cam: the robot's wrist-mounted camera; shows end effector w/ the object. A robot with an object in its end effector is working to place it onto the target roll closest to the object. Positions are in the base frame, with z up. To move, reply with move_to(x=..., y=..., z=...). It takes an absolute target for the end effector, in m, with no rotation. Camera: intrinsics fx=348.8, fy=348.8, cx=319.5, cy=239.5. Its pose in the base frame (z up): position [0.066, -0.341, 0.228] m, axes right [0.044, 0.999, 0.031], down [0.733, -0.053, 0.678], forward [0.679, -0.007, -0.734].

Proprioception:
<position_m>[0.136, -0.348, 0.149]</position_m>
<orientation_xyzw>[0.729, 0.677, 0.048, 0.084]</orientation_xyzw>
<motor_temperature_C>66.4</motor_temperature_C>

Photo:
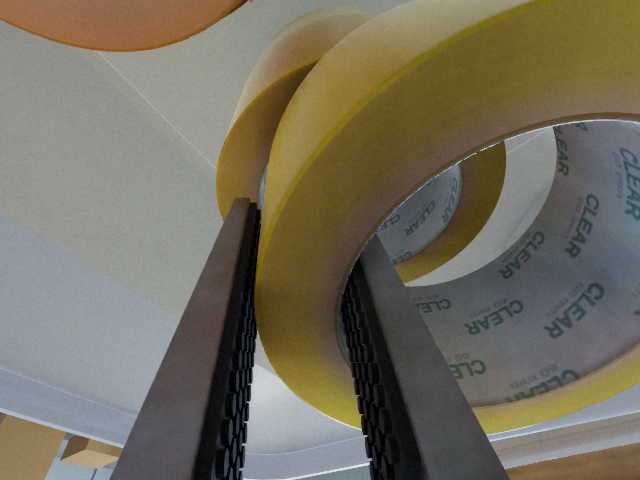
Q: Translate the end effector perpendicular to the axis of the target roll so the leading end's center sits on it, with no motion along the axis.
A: move_to(x=0.150, y=-0.373, z=0.149)
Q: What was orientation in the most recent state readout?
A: [0.729, 0.677, 0.048, 0.084]
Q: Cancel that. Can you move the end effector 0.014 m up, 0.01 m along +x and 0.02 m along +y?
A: move_to(x=0.146, y=-0.328, z=0.163)
